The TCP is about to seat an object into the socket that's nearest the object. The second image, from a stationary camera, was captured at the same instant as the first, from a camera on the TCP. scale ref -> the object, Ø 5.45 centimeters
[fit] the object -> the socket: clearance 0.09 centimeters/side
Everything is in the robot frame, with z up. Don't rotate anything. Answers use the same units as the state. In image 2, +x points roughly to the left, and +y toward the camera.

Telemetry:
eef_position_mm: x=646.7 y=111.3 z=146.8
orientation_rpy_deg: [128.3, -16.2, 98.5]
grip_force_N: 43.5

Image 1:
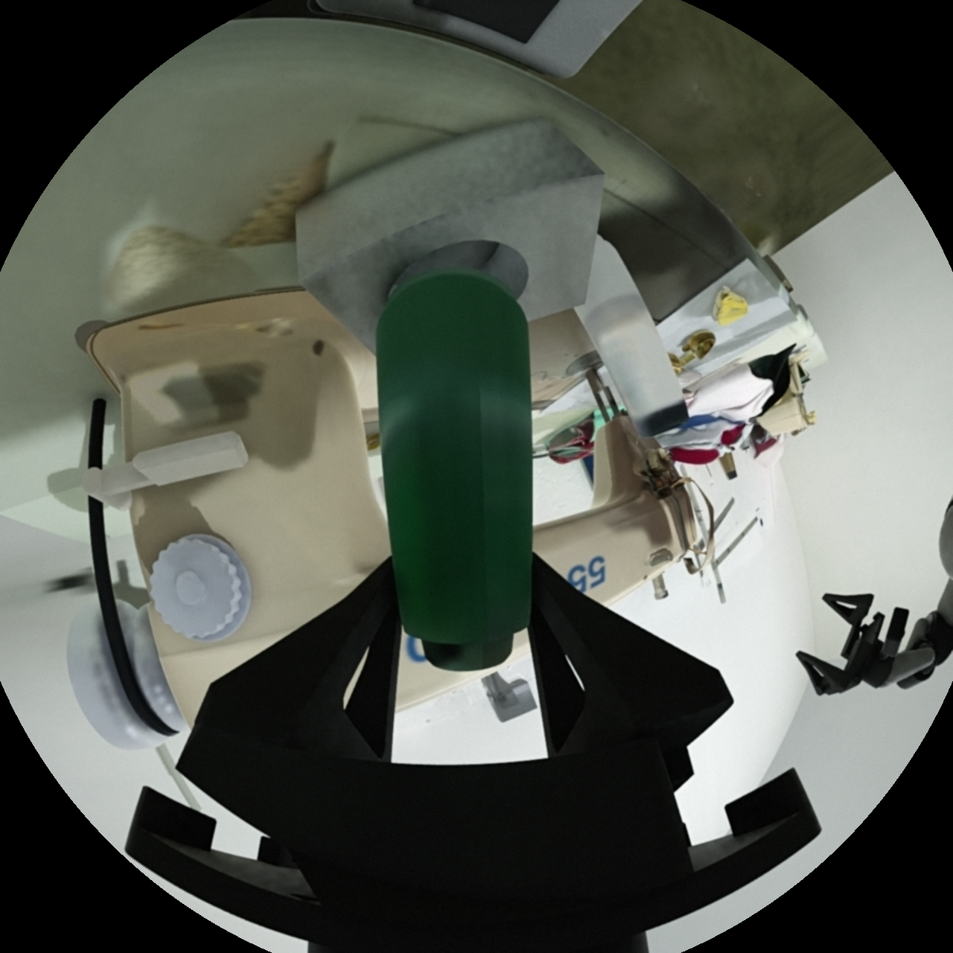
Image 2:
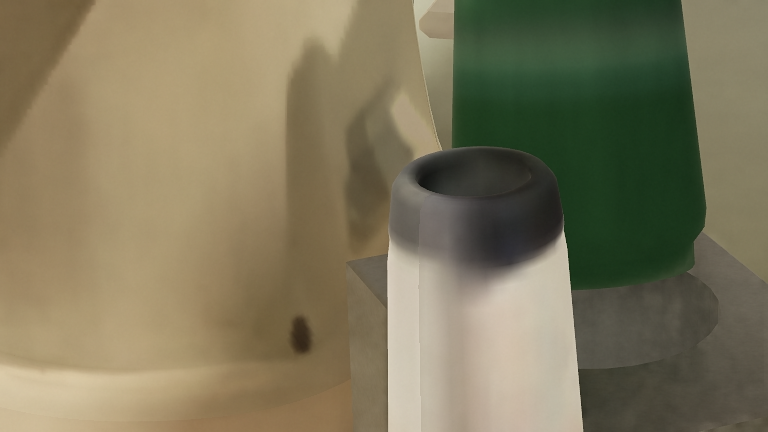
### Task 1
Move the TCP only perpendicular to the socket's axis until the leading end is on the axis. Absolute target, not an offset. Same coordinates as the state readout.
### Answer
x=645.6 y=116.6 z=146.8
